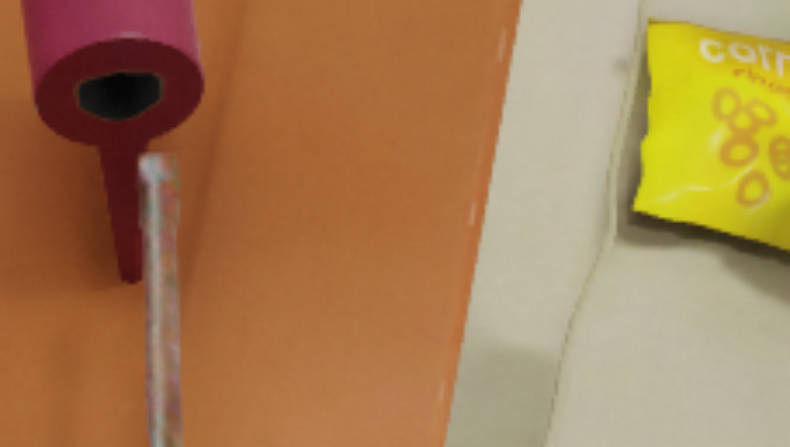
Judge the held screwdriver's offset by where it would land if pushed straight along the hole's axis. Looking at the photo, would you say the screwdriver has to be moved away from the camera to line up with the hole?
No
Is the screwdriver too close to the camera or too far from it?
Too far
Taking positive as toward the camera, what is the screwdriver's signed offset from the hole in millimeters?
-3.1 mm
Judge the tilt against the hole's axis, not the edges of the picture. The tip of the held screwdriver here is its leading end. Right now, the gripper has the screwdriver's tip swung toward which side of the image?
Right
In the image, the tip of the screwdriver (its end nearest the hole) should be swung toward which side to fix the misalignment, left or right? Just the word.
left
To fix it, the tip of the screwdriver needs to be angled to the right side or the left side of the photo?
It needs to be angled to the left side.
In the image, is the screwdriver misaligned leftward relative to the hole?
No
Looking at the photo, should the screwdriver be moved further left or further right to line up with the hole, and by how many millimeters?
Further left, 3.7 mm
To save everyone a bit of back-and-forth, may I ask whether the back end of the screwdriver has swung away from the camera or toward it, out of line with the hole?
Toward
